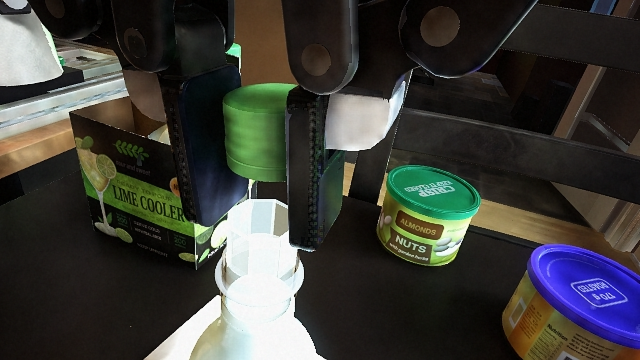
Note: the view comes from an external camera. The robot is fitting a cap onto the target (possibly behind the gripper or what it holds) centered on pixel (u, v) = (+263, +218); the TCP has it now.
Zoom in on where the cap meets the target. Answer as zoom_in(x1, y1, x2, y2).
zoom_in(150, 40, 400, 290)
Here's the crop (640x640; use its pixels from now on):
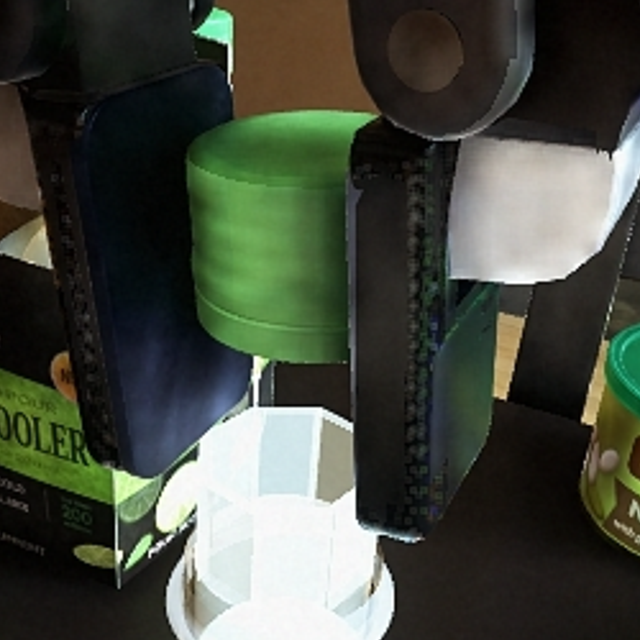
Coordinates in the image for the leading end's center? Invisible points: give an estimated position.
[325, 304]
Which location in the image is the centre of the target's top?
[291, 457]
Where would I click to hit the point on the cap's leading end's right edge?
[448, 303]
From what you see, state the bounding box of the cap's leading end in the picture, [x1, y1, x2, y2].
[198, 256, 448, 364]
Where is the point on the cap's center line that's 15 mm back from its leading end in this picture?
[320, 163]
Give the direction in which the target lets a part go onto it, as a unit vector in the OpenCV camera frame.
[-0.13, 0.86, 0.49]
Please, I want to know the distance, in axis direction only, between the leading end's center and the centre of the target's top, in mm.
16.1 mm
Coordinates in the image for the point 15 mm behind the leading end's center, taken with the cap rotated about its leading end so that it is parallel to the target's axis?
[335, 165]
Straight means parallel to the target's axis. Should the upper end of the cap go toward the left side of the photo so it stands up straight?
No
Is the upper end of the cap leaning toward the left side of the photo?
Yes
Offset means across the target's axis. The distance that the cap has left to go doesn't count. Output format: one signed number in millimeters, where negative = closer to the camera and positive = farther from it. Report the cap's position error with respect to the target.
5.2
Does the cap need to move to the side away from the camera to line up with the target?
No
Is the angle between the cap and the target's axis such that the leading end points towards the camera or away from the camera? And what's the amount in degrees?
towards, 1.3°
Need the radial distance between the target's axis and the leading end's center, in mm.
5.7 mm
